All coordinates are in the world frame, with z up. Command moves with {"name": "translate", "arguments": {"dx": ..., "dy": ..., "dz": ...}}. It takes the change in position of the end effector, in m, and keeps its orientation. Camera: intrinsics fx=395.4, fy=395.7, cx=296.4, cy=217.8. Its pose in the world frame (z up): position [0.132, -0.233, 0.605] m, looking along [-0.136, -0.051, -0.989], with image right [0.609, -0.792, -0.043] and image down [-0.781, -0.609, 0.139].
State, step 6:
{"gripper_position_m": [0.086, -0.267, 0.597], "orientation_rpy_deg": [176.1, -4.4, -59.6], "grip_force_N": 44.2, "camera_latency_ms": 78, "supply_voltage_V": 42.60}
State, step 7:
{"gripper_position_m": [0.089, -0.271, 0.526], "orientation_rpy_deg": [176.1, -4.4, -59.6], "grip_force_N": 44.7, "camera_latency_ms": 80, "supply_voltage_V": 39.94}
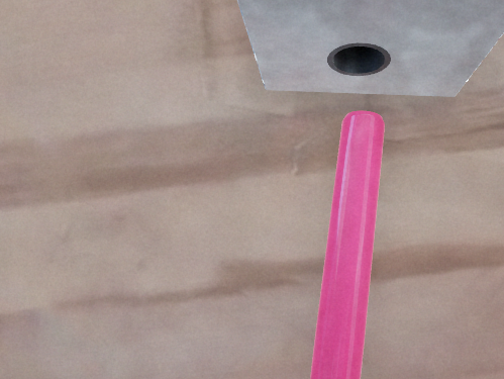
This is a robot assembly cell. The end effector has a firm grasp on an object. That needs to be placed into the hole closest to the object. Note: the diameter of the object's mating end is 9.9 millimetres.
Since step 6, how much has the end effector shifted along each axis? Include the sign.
[0.003, -0.004, -0.071]
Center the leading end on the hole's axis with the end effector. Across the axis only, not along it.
{"name": "translate", "arguments": {"dx": -0.001, "dy": 0.001, "dz": -0.001}}
